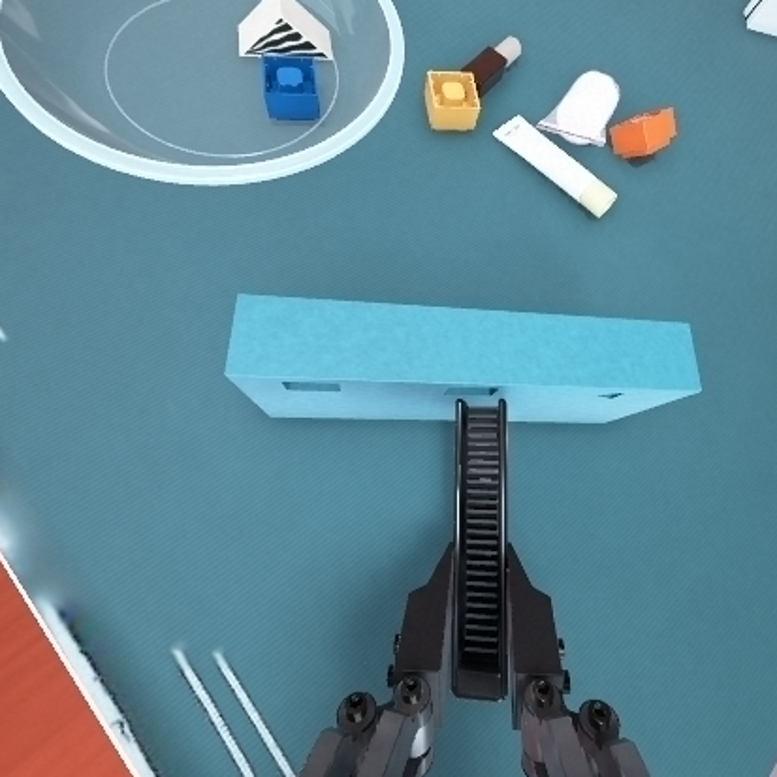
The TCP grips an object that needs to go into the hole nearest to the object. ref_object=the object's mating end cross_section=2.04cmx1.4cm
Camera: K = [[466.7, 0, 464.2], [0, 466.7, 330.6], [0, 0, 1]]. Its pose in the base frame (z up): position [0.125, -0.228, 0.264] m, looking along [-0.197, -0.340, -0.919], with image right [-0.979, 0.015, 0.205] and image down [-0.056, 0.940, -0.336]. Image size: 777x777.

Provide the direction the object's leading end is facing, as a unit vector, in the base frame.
[-0.01, -0.99, 0.10]
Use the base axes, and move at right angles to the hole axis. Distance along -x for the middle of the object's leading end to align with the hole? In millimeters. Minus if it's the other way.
-4.6
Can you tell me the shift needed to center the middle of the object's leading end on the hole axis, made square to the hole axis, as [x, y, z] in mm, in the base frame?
[4.6, 0.0, -0.8]
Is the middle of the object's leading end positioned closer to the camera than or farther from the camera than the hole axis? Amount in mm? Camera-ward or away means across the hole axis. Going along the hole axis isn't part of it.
Hard to tell from this view: probably between 5.0 mm closer and 11.0 mm farther. I'd look again from closer, or from another side.
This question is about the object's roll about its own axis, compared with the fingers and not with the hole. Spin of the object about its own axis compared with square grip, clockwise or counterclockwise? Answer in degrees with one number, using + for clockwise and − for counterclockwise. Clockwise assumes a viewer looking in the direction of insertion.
-6
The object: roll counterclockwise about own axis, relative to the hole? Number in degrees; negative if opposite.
20
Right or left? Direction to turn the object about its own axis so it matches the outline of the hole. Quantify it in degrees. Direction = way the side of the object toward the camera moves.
Right, 20 degrees
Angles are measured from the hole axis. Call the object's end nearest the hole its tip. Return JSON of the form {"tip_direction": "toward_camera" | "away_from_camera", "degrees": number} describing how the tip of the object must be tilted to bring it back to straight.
{"tip_direction": "away_from_camera", "degrees": 6}
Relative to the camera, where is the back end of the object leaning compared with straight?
Away from the camera
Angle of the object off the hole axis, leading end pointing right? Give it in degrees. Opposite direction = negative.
2
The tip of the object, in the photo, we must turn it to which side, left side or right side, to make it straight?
left
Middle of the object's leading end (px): [482, 399]
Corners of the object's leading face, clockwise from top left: [455, 398], [505, 398], [507, 401], [460, 401]
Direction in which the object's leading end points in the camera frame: [0.01, -0.97, 0.25]
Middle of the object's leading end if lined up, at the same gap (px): [471, 399]
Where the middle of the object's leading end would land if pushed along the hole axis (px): [482, 391]
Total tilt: 6 degrees
